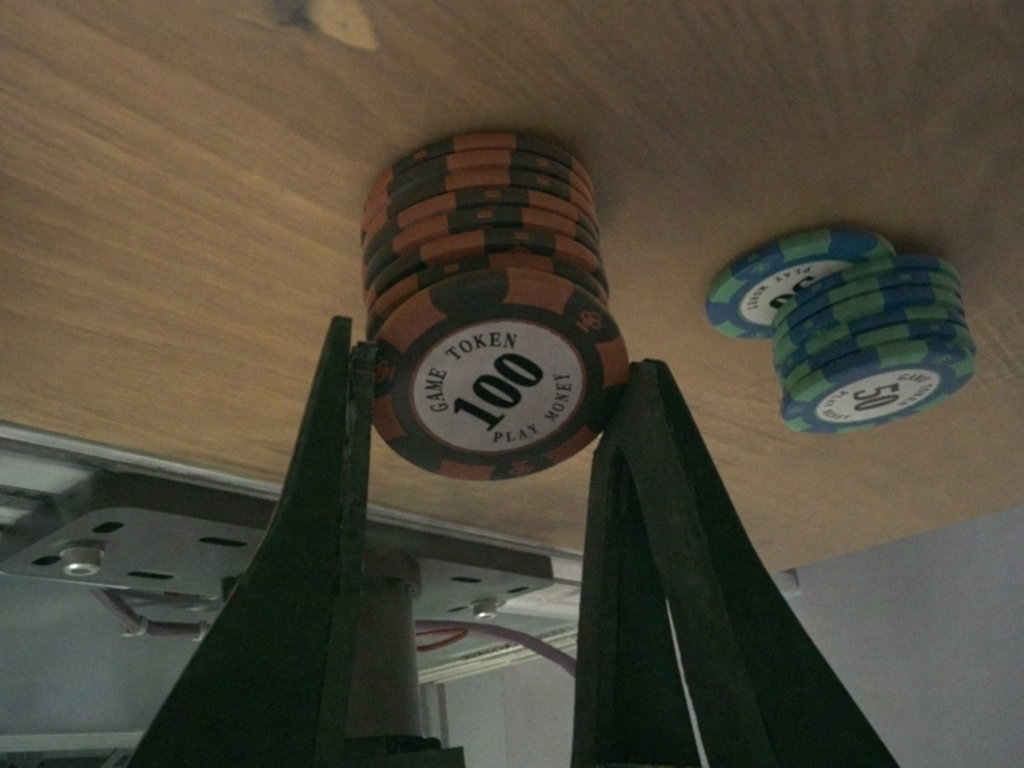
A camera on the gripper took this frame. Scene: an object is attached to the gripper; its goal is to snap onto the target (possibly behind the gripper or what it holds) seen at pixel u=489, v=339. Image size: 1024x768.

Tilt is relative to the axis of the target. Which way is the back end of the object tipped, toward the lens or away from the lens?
Toward the lens

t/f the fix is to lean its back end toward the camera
false

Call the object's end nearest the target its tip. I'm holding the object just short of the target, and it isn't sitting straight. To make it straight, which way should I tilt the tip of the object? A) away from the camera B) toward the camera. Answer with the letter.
B

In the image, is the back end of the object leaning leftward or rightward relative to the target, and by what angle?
Rightward, 1.8°

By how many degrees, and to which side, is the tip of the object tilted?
1.8° to the left

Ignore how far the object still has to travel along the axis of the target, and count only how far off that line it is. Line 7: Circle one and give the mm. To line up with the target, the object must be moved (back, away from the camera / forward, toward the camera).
Back, away from the camera, 6 mm

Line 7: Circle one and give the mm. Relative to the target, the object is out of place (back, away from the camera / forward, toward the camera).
Forward, toward the camera, 6 mm
